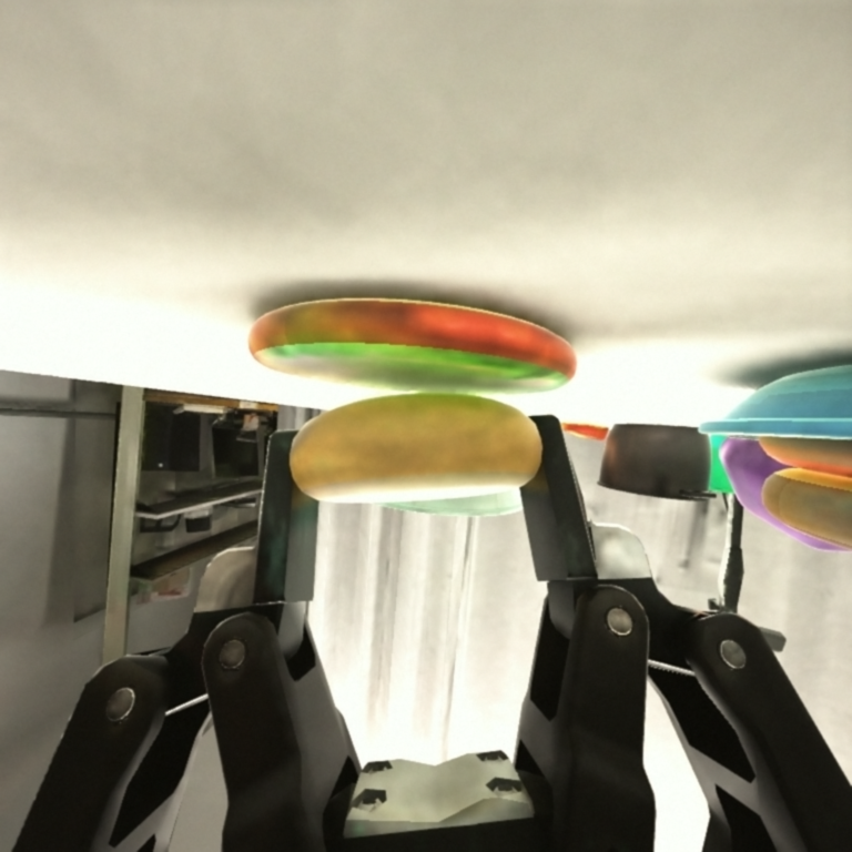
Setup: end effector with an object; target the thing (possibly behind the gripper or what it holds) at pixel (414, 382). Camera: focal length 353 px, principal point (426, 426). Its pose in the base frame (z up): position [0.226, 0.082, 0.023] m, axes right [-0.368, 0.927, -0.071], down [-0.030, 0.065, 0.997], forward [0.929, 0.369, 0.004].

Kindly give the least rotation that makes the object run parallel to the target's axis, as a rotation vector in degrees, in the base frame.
[2, 16, 0]
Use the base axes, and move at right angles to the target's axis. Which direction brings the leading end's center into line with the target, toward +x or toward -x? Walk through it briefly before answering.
Move to the right ≈ -1.2 mm, along [-0.34, 0.94, 0.00]
Move further from the camera ≈ -6.4 mm, along [0.94, 0.34, 0.00]
x: -1.2 × -0.34 + -6.4 × 0.94 = -5.6 mm
Answer: -x
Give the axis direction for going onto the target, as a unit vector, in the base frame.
[0.00, 0.00, -1.00]
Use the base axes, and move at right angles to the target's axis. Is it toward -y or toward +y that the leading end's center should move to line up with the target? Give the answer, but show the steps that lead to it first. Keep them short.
Move to the right ≈ -1.2 mm, along [-0.34, 0.94, 0.00]
Move further from the camera ≈ -6.4 mm, along [0.94, 0.34, 0.00]
y: -1.2 × 0.94 + -6.4 × 0.34 = -3.3 mm
Answer: -y
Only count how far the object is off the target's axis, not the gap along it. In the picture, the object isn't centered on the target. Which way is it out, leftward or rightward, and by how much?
Rightward, 1.2 mm
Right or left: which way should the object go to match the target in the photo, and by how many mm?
Left, 1.2 mm
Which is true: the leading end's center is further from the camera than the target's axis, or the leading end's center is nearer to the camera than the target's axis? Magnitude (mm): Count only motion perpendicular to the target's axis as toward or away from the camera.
Unclear from this view: probably between 1.0 mm further and 12.0 mm further. I'd look again from closer, or from another side.
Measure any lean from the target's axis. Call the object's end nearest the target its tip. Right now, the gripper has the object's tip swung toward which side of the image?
Left
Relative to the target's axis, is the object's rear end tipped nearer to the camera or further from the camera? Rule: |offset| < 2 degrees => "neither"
nearer
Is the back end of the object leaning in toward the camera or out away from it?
toward
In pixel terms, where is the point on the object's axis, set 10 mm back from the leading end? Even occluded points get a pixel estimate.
(418, 460)
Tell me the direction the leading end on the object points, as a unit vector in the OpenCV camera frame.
[-0.07, -0.97, 0.23]
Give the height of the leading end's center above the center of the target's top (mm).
10.0 mm
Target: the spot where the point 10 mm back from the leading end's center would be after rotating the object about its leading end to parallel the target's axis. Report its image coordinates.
(413, 460)
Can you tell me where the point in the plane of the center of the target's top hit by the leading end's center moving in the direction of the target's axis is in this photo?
(418, 385)
